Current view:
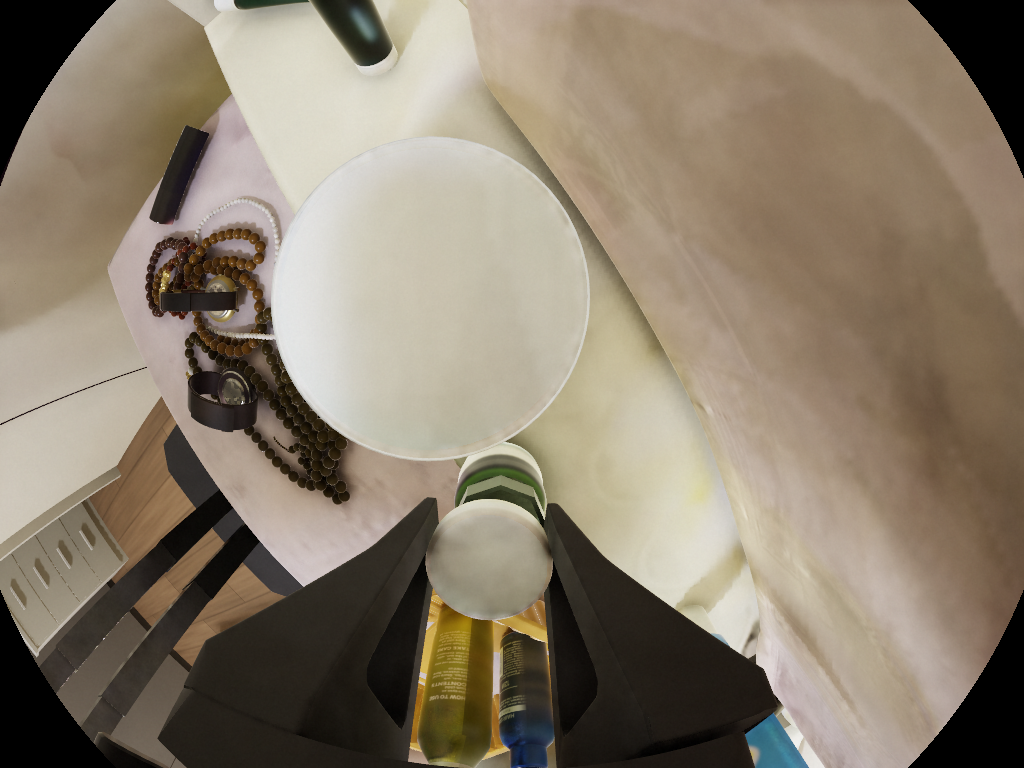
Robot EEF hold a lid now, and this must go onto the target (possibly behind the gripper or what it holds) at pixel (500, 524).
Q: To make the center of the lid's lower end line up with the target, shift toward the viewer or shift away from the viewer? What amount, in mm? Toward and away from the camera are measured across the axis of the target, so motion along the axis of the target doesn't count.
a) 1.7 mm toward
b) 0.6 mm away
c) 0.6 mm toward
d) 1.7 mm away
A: a
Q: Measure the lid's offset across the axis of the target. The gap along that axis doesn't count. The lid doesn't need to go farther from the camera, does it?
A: No, it doesn't.
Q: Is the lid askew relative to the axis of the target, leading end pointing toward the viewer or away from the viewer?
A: Away
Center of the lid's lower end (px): [489, 555]
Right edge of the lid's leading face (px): [550, 556]
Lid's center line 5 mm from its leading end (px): [489, 562]
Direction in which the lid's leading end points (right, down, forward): [-0.02, 0.04, 1.00]
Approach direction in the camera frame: [-0.03, -0.24, 0.97]
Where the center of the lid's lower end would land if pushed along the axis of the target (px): [490, 529]
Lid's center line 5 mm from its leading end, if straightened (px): [489, 567]
